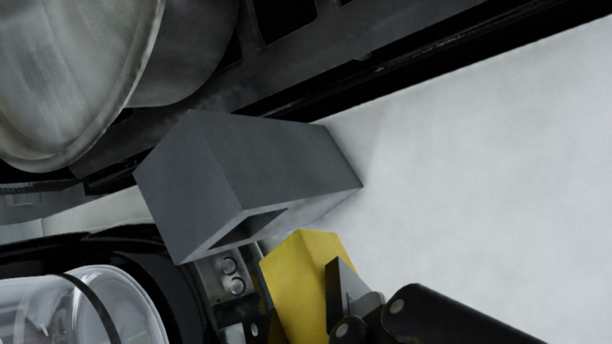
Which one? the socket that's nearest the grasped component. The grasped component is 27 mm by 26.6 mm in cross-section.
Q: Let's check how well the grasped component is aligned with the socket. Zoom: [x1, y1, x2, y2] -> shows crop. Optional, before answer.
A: [190, 140, 390, 340]
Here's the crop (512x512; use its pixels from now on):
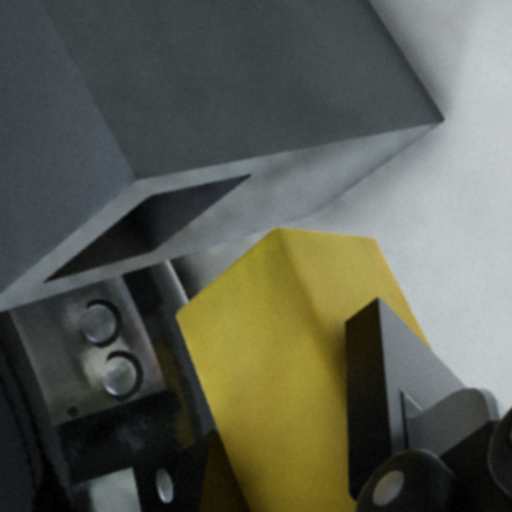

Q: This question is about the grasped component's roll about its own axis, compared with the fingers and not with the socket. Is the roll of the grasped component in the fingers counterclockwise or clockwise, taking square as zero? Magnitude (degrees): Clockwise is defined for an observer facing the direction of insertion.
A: counterclockwise, 11.7 deg

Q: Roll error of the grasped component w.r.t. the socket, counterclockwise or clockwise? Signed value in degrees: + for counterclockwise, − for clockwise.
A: +0.1

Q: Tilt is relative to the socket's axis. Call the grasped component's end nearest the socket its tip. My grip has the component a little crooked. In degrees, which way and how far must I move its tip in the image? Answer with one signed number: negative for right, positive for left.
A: 5.8°

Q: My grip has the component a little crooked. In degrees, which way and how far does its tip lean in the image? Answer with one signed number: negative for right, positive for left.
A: -5.8°

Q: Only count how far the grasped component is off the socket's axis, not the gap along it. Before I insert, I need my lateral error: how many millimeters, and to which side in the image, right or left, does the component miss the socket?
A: 14.5 mm, right

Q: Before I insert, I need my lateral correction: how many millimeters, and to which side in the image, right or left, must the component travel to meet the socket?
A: 14.5 mm, left

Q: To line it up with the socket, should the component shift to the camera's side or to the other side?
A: the camera's side

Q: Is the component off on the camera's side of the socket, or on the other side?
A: the other side

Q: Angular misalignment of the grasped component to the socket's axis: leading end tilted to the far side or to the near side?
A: far side

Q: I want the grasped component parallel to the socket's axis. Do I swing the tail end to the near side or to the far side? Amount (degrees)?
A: far side, 15.3 deg

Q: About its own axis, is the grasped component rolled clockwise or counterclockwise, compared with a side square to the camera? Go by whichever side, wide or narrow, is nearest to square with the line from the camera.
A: counterclockwise

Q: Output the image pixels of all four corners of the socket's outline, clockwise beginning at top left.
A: (40, 284), (148, 195), (254, 173), (152, 251)

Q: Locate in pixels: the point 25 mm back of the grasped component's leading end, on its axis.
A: (336, 408)

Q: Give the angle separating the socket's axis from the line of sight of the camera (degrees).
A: 77.8 deg

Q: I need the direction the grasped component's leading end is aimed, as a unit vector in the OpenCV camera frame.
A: [-0.39, -0.76, 0.52]

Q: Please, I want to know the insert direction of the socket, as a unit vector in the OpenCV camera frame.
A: [-0.50, -0.83, 0.26]

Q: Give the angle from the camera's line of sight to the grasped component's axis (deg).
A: 68.0 deg

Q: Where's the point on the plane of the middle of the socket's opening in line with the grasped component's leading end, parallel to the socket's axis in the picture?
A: (232, 195)

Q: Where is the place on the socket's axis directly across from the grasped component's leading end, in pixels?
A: (195, 310)
